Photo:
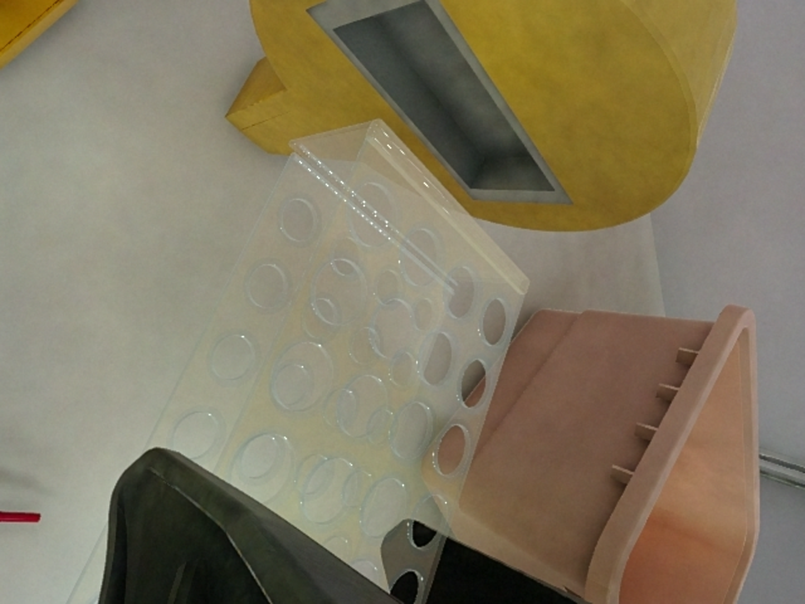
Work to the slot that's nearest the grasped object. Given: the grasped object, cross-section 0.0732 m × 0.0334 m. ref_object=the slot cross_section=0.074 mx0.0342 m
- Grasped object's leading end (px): (421, 215)
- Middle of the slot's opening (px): (453, 116)
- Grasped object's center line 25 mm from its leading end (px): (388, 295)
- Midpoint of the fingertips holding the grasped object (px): (326, 489)
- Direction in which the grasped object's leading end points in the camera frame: [0.35, -0.89, 0.28]

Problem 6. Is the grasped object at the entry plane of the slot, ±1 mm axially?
No
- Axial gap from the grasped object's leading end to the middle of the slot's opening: 32 mm
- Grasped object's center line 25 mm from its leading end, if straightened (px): (383, 295)
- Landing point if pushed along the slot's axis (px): (465, 122)

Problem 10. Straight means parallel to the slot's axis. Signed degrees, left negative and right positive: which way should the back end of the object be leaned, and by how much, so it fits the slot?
-3°

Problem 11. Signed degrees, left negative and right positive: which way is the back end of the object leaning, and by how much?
+3°

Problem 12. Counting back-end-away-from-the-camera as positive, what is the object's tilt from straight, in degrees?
-5 degrees
